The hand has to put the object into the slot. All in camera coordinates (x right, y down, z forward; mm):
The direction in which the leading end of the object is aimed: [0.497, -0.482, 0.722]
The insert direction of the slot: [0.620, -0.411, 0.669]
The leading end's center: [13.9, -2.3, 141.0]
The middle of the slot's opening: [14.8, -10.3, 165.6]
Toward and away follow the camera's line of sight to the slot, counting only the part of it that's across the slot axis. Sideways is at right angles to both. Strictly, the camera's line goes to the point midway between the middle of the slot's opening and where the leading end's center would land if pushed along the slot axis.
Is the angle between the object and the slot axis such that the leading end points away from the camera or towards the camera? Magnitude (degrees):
5° away
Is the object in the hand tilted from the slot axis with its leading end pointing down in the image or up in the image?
up
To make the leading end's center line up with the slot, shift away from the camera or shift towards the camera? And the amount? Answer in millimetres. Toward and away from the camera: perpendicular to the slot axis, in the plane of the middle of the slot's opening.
15 mm away
